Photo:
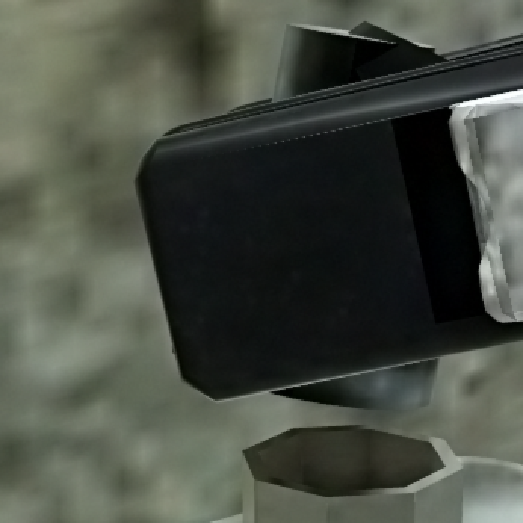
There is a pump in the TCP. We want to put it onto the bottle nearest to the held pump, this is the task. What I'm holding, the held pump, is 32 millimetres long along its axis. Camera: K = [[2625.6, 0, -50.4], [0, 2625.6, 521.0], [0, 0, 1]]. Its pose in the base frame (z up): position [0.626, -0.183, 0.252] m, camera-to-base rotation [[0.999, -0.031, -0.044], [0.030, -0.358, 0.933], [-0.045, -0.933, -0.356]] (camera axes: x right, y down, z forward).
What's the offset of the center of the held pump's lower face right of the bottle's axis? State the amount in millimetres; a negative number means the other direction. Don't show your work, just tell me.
-4.6
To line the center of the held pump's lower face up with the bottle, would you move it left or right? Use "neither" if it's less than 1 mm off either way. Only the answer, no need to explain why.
Right
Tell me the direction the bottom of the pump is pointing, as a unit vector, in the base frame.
[-0.18, -0.15, -0.97]
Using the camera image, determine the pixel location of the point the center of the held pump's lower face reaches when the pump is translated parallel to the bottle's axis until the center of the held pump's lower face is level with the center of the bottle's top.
(298, 459)
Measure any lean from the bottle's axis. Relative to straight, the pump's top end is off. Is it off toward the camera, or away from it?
away
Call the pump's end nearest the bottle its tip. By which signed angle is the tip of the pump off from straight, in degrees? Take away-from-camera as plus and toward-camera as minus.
-10°
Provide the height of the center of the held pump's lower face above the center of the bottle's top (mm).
7.6 mm
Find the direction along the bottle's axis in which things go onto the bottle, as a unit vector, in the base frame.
[0.00, 0.00, -1.00]
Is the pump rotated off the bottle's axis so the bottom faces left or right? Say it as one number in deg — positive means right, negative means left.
-9
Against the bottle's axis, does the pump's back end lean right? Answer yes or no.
Yes
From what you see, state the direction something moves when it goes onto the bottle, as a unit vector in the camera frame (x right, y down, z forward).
[0.05, 0.93, 0.36]
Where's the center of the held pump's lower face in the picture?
(299, 378)
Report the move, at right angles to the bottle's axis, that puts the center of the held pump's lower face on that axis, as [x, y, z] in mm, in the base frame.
[4.6, -0.4, 0.0]
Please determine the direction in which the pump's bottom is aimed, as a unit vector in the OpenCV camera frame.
[-0.14, 0.97, 0.21]
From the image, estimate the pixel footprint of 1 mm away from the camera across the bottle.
3.8
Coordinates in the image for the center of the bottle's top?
(350, 459)
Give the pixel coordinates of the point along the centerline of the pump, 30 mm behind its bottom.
(357, 38)
